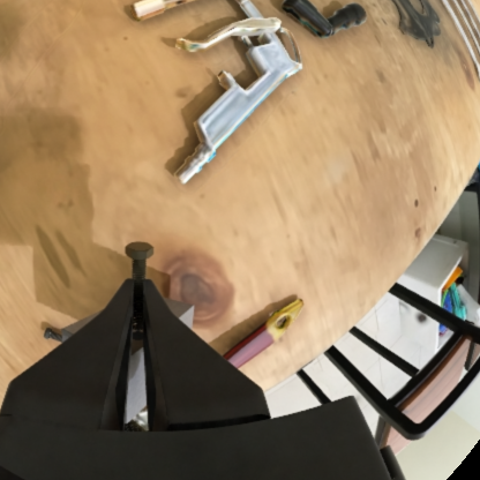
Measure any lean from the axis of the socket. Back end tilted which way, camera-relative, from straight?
Toward the camera.
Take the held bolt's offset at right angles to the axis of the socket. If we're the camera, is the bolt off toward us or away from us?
away from us
